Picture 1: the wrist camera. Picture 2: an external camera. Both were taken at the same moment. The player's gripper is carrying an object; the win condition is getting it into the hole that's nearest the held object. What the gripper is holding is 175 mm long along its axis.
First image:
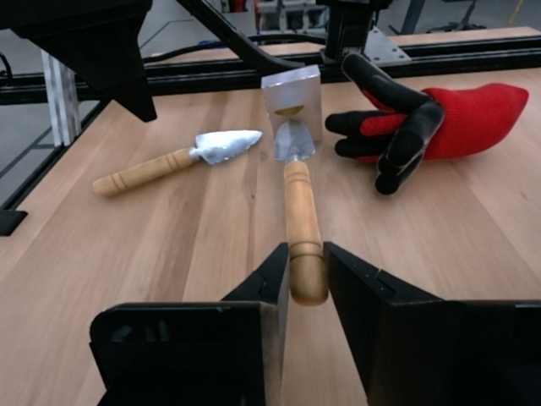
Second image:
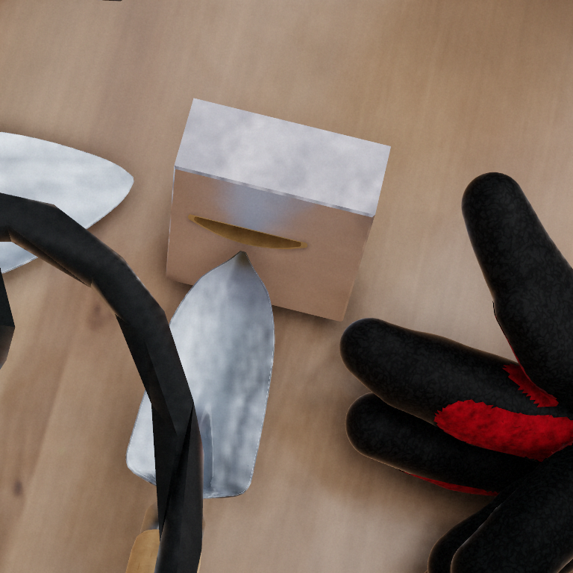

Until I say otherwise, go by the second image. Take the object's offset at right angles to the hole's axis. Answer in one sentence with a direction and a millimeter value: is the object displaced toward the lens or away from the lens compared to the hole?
It is displaced 6.4 mm away from the lens.
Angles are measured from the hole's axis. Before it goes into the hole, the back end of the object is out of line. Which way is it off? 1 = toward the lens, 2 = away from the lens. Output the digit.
1
